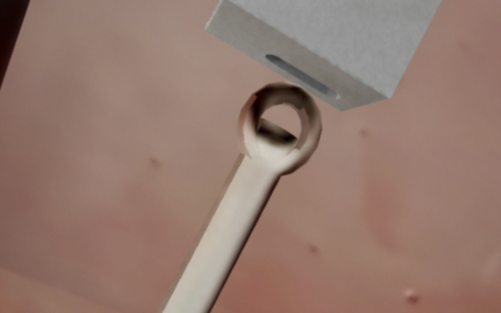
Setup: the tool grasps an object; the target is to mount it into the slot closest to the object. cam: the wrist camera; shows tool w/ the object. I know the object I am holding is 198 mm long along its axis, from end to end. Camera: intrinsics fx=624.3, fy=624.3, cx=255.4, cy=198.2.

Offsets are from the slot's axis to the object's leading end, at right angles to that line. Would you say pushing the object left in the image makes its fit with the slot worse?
No
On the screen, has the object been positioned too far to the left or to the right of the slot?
It has been positioned too far to the right.
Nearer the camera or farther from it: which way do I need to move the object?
Farther from it.
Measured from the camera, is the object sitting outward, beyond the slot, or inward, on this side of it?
Inward
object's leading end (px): (301, 85)
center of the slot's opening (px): (303, 76)
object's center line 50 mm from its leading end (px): (224, 230)
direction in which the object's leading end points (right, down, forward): [0.47, -0.88, 0.05]
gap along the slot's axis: 8.2 mm
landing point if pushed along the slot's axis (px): (314, 62)
